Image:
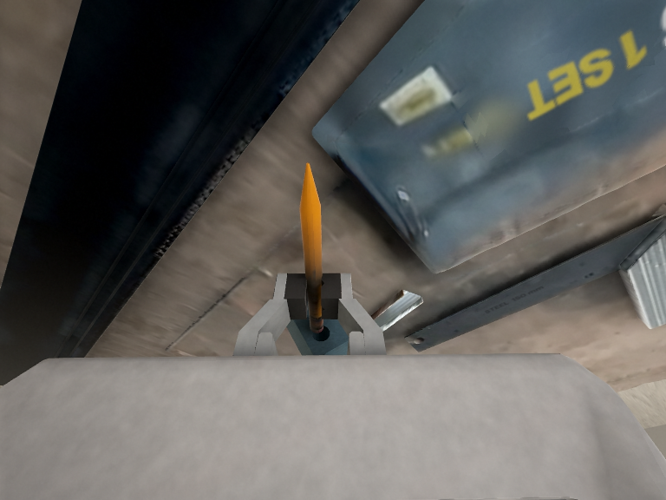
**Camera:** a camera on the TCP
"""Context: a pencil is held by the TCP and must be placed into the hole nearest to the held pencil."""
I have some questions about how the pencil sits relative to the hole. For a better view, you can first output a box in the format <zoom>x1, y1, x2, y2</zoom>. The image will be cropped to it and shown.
<zoom>250, 270, 350, 370</zoom>
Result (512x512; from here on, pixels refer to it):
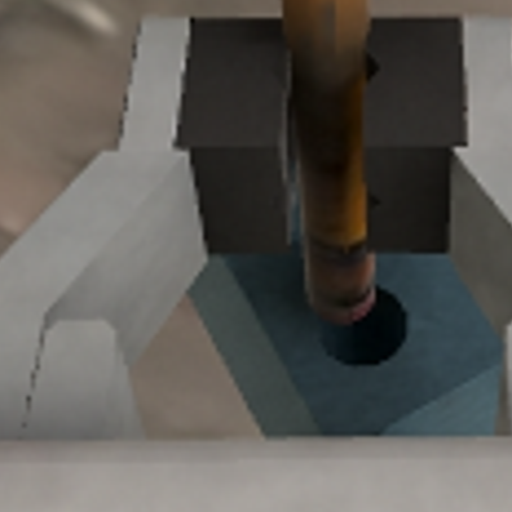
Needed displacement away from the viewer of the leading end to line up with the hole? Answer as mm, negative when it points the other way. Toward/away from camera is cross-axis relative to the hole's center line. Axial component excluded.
-3
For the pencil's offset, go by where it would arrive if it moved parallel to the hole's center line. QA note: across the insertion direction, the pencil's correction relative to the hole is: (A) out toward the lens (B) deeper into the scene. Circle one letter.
A
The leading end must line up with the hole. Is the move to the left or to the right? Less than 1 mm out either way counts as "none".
Right
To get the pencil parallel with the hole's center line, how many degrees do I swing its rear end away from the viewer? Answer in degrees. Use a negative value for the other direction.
4
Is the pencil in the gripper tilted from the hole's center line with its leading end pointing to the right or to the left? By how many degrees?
0 deg
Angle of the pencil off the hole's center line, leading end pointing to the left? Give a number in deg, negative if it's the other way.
0
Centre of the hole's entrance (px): x=362, y=325
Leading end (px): x=342, y=300
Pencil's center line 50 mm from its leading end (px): x=327, y=36
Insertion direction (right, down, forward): [0.00, 0.75, 0.66]
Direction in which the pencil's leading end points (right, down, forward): [-0.01, 0.71, 0.70]
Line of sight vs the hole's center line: 32 deg
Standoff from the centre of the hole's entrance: 1 mm
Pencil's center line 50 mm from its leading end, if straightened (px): x=324, y=13
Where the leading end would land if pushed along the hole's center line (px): x=342, y=303
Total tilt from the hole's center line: 4 deg
